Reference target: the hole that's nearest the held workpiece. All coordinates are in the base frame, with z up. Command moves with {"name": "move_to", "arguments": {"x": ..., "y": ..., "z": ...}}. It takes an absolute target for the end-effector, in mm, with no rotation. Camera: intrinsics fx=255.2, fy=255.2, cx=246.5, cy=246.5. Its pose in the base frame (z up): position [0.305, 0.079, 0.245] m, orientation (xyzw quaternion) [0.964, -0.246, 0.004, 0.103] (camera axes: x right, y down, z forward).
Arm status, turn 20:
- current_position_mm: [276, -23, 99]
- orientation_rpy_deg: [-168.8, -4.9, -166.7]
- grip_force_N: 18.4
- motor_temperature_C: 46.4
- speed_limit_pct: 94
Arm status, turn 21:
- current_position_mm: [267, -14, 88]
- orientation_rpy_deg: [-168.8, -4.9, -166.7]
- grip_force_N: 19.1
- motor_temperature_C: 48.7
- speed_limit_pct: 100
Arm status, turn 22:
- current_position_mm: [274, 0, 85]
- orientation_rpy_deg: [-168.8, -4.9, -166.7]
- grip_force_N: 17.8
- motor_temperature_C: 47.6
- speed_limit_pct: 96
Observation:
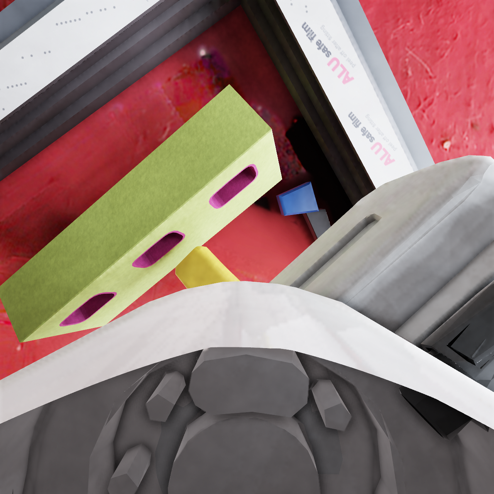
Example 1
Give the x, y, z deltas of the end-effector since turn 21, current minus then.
[7, 14, -3]

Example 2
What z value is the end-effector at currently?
85 mm

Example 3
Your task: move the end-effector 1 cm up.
{"name": "move_to", "arguments": {"x": 274, "y": 0, "z": 95}}

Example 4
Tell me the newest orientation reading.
[-168.8, -4.9, -166.7]
